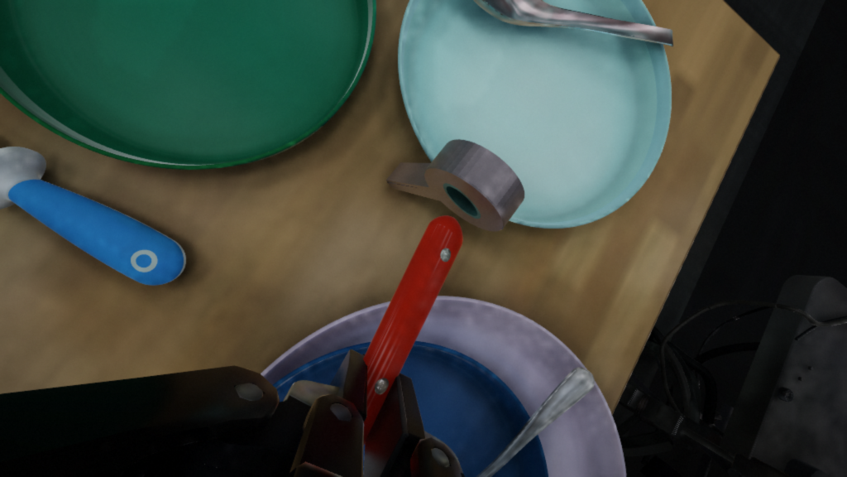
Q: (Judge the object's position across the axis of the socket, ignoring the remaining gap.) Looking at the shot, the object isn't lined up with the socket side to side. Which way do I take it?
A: Left
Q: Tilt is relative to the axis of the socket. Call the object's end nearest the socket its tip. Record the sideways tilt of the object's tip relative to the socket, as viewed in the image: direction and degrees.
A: Left, 10°
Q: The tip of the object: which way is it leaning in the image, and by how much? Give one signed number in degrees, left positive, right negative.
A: 10°
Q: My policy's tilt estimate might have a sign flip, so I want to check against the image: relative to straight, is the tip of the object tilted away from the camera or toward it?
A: The tip is tilted away from the camera.
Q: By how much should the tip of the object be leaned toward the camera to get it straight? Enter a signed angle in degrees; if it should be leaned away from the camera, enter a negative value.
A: 7°
